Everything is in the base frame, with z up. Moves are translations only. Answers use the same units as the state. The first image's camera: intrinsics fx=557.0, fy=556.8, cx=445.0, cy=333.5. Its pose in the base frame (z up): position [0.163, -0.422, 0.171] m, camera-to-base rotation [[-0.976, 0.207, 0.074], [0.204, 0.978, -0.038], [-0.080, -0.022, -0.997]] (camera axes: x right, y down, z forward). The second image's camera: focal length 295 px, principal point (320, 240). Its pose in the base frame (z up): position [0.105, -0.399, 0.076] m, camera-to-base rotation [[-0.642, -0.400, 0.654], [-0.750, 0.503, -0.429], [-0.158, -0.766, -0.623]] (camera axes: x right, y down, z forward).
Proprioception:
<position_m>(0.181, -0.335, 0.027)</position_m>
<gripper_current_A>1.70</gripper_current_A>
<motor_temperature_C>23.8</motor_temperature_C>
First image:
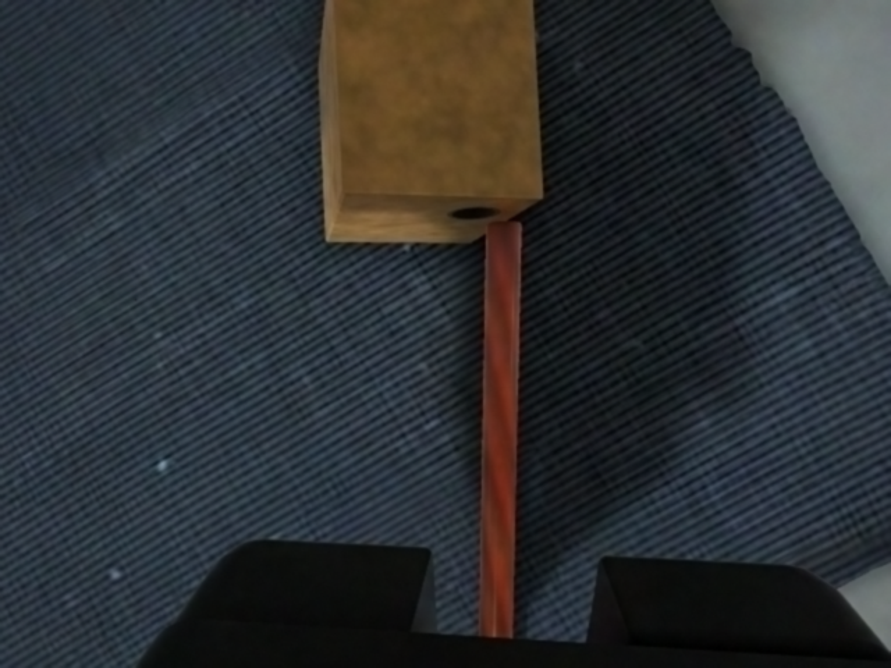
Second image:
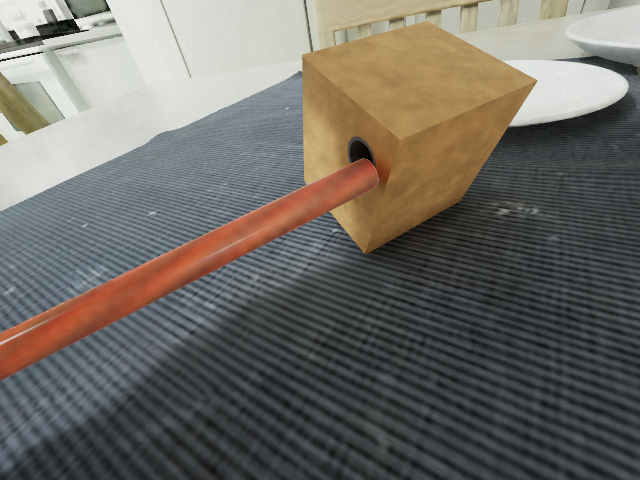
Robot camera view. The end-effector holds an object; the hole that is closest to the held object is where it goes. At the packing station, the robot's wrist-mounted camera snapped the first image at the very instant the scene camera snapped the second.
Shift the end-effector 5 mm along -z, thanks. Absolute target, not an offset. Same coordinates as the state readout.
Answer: (0.181, -0.335, 0.022)
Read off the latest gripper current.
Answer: 1.70 A
